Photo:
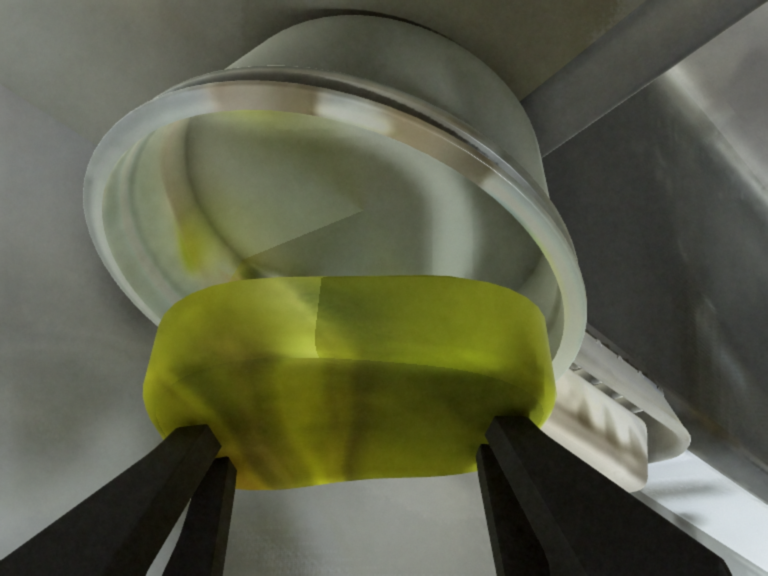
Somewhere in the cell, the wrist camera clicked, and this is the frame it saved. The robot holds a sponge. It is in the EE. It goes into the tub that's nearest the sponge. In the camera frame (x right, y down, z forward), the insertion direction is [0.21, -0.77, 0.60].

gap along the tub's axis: 0.0174 m
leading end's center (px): (353, 364)
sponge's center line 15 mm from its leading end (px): (354, 423)

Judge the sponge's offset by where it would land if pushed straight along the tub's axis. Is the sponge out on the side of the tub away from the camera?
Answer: No

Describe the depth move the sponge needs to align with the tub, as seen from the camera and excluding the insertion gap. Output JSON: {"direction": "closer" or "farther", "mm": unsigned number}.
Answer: {"direction": "farther", "mm": 3.3}
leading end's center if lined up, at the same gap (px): (309, 358)
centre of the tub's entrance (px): (328, 302)
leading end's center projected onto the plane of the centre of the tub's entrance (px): (369, 307)

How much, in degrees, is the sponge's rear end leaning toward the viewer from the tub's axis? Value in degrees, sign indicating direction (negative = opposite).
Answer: -1

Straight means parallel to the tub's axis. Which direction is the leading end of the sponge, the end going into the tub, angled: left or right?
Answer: left
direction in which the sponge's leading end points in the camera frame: [-0.05, -0.83, 0.55]
